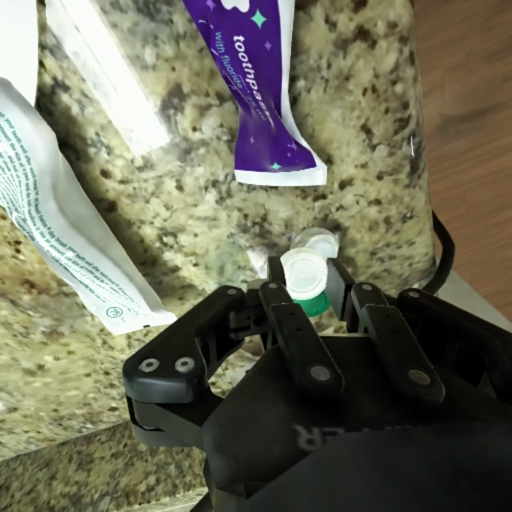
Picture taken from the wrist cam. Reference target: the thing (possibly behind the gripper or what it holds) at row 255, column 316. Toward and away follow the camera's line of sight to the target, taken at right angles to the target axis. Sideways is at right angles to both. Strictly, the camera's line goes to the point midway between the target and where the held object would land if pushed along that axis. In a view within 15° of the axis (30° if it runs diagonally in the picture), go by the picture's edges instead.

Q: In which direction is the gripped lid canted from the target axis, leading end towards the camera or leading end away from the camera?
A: away
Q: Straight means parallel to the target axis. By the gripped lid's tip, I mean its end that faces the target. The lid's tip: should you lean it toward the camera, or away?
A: toward
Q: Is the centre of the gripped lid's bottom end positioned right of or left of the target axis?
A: left
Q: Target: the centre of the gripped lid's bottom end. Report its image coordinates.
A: [301, 271]
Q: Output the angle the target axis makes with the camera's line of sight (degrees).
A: 36°
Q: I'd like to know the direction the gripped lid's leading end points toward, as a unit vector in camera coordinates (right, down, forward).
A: [0.00, -0.36, 0.93]
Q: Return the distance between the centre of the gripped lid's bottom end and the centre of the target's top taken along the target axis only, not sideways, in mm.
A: 10.5 mm
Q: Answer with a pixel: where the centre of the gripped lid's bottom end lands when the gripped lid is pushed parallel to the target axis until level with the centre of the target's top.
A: [297, 262]
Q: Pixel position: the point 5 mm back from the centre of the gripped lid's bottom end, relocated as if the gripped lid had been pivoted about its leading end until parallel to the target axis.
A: [302, 276]
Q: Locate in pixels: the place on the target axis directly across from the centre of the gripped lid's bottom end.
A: [321, 265]
